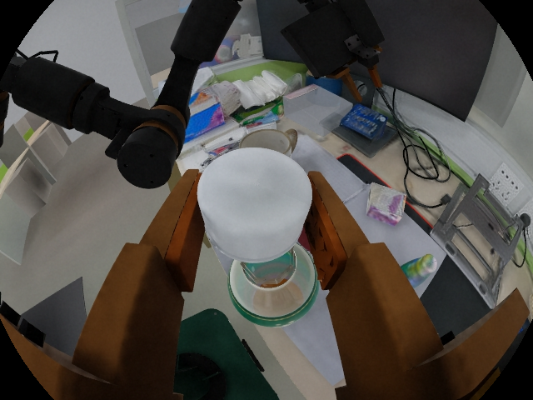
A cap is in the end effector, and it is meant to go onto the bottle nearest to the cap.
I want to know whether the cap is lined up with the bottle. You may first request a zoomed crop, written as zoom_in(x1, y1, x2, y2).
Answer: zoom_in(180, 140, 360, 320)
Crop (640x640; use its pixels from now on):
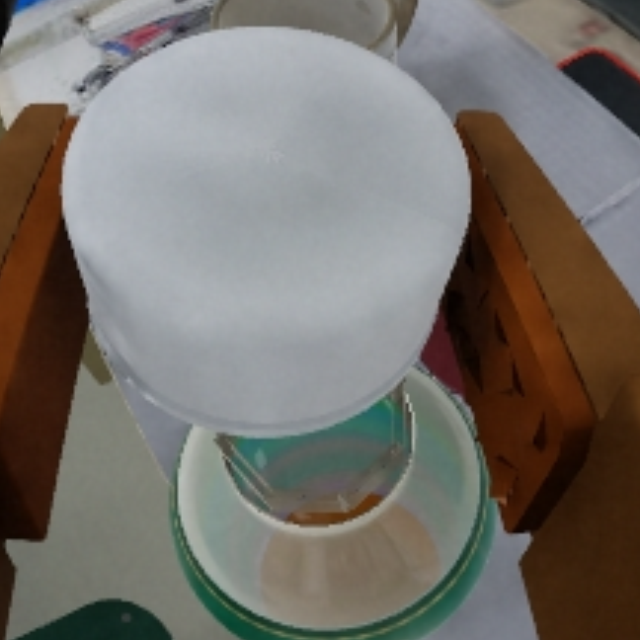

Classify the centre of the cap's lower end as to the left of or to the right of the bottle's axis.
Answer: Left

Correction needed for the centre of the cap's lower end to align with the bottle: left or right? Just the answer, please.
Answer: Right

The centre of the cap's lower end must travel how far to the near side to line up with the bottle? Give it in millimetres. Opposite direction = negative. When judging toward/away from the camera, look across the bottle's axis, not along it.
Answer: 0.9

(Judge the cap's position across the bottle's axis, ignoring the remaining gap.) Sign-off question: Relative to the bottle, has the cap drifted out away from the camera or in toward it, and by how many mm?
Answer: Out away from the camera, 0.9 mm

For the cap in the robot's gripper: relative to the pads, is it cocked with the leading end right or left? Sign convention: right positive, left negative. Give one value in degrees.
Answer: 0

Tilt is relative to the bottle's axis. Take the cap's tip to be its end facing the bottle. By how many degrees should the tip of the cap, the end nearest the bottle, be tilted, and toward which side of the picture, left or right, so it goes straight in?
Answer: 8° to the right
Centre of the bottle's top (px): [310, 409]
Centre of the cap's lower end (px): [262, 272]
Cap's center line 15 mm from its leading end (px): [267, 159]
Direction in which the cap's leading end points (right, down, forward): [-0.07, 0.59, 0.80]
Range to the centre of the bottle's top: 9.0 cm
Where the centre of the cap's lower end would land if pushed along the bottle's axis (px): [296, 405]
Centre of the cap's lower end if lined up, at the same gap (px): [282, 277]
